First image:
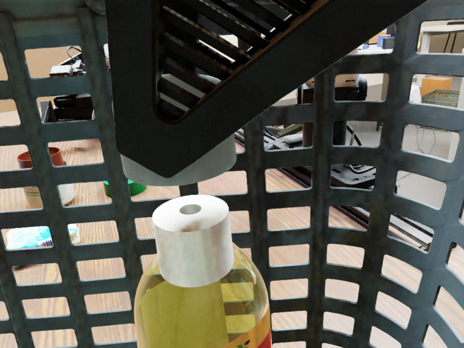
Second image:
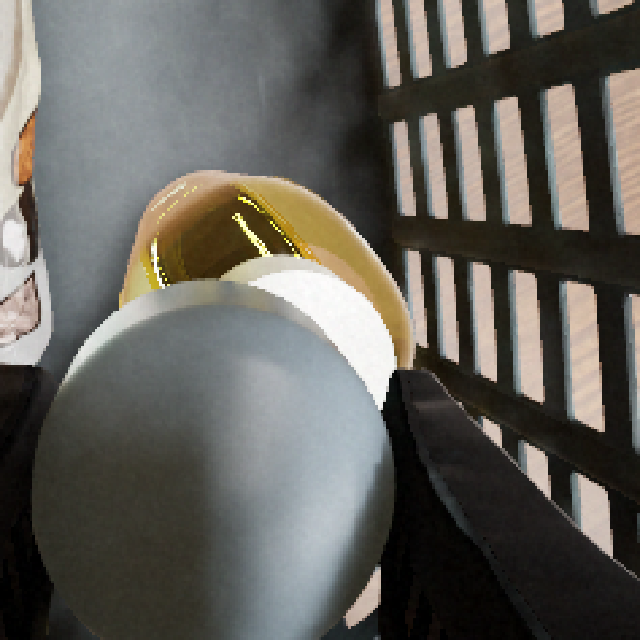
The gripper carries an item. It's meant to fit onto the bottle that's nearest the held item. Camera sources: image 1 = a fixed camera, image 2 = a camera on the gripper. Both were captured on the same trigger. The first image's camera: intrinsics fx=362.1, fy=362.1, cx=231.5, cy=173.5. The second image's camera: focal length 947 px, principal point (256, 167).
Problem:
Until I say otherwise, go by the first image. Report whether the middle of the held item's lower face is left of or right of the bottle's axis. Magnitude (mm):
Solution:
left, 1.1 mm
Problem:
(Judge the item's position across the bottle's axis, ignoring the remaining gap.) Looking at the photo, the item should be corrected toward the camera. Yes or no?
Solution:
No
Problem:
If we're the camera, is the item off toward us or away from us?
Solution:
toward us
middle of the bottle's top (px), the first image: (190, 209)
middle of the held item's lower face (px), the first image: (181, 163)
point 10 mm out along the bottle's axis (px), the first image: (187, 184)
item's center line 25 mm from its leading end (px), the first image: (169, 79)
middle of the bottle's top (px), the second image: (296, 373)
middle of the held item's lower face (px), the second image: (209, 432)
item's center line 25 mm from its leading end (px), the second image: (217, 507)
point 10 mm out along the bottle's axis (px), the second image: (305, 389)
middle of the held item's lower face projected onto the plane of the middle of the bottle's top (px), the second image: (205, 387)
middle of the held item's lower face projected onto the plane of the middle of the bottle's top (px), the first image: (189, 227)
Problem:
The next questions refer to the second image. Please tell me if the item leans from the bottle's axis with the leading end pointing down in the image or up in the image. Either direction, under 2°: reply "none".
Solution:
none
